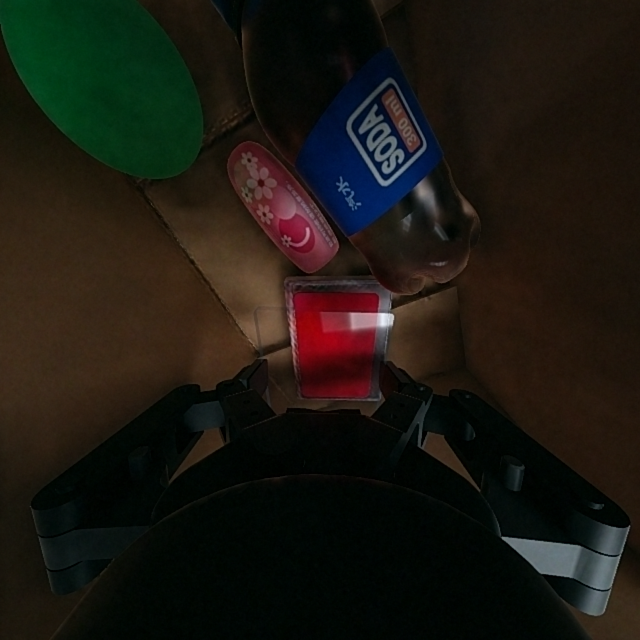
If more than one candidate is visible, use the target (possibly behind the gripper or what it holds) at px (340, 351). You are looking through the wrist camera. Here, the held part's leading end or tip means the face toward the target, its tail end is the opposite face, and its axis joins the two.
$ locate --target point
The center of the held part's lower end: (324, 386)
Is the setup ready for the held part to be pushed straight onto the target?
No. Twist the held part 2 degrees counterclockwise, as seen from its tail end. Move the held part 13.7 mm right and 6.1 mm closer to the camera. Then guide it straight on.
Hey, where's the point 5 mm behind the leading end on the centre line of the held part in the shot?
(324, 391)
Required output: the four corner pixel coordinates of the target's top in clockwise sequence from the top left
(288, 285), (395, 283), (378, 399), (300, 399)
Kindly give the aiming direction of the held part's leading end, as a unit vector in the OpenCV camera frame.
[0.02, -0.46, 0.89]
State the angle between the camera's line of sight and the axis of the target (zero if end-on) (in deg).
37
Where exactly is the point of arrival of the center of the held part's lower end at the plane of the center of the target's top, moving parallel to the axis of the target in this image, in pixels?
(324, 357)
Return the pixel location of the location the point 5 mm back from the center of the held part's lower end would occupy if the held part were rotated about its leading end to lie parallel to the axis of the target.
(324, 391)
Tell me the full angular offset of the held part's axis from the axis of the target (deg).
0
